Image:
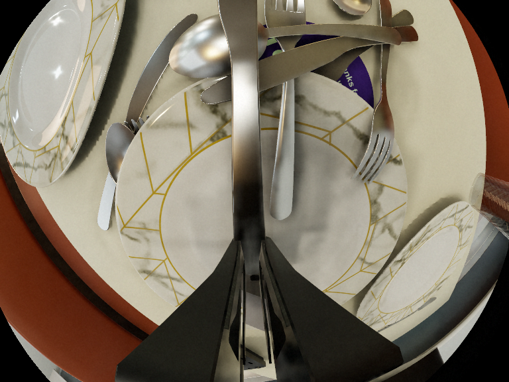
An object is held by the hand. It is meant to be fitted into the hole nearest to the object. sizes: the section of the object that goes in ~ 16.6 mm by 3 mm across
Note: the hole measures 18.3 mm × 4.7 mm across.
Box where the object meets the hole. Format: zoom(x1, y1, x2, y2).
zoom(180, 160, 330, 310)
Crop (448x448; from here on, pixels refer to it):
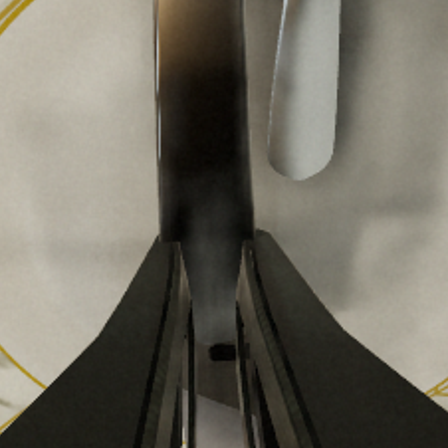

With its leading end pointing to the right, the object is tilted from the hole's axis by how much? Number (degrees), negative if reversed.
0

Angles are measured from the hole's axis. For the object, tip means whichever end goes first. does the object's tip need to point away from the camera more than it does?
no

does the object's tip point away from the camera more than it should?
yes

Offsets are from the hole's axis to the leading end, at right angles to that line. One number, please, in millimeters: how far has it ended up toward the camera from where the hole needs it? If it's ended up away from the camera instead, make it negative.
+3.5 mm

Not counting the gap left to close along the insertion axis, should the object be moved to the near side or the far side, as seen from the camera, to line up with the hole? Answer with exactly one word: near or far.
far

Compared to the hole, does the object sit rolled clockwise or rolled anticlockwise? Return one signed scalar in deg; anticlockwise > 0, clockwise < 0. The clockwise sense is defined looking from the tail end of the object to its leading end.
0

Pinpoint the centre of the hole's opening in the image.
[253, 350]

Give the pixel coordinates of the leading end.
[212, 338]

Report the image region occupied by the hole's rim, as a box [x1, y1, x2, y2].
[208, 338, 300, 362]

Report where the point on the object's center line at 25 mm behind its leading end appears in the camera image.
[207, 239]

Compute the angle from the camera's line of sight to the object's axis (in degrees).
41

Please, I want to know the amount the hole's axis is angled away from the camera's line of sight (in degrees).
42

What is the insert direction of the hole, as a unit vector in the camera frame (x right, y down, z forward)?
[0.03, 0.93, 0.37]

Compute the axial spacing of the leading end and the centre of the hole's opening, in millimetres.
7.8

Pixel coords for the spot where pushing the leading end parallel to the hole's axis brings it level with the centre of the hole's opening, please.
[214, 364]

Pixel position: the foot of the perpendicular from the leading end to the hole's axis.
[253, 324]

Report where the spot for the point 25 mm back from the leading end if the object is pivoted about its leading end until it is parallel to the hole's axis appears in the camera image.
[206, 235]
